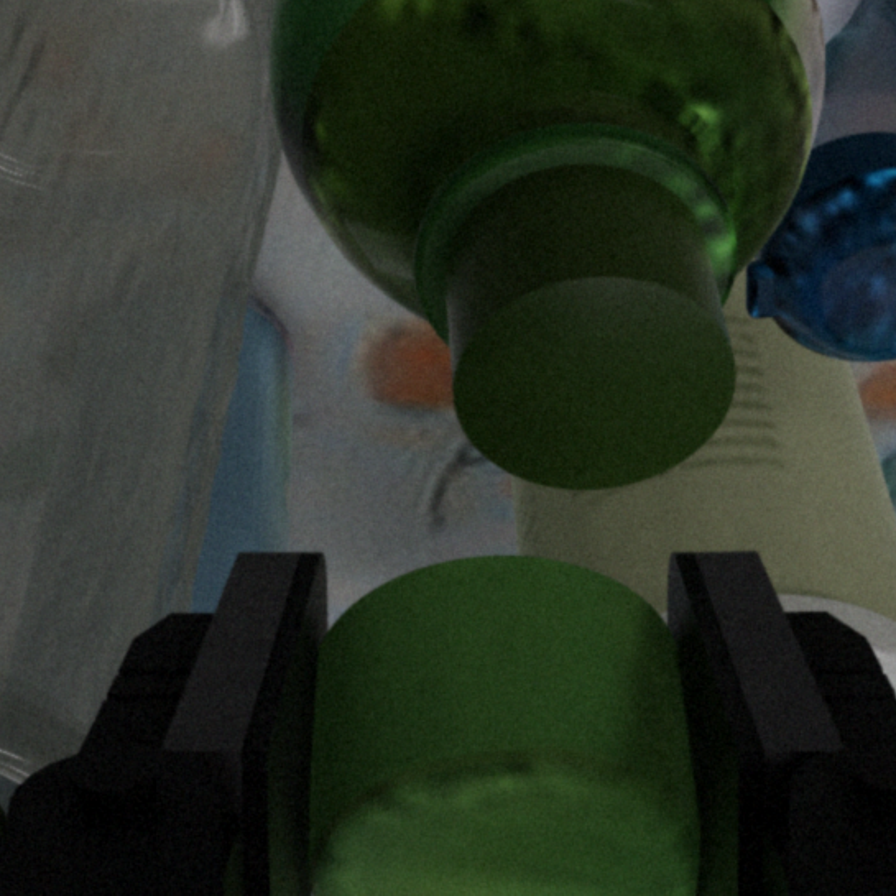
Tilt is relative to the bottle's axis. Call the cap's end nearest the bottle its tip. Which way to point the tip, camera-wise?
Away from the camera.

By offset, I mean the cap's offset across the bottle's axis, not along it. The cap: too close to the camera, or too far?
Too far

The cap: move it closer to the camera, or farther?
Closer

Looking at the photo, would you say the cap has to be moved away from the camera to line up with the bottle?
No

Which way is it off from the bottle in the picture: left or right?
Left
